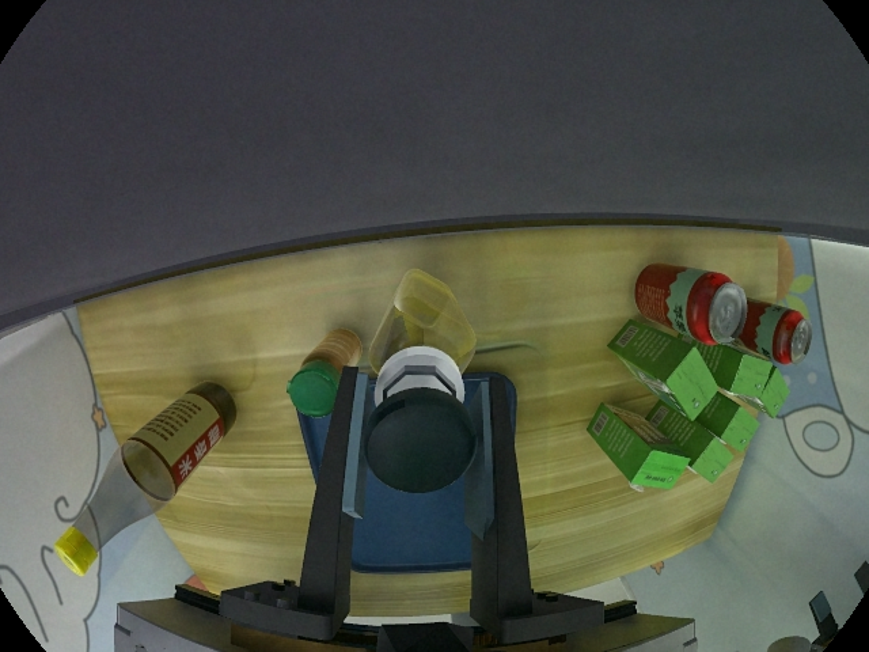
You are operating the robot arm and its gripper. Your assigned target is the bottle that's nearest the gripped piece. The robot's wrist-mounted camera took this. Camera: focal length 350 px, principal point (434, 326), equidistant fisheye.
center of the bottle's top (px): (419, 404)
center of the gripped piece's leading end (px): (419, 436)
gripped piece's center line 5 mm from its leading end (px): (420, 445)
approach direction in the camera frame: [-0.04, -0.25, 0.97]
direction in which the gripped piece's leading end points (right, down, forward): [-0.06, -0.17, 0.98]
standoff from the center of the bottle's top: 20.5 mm
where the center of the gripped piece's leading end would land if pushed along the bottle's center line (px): (419, 404)
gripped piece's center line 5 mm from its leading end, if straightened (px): (419, 446)
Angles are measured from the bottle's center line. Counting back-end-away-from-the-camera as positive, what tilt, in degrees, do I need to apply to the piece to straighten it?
5 degrees
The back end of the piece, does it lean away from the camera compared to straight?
No
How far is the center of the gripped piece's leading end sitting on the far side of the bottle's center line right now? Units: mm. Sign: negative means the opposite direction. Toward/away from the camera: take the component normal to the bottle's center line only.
0.0
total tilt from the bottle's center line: 5°
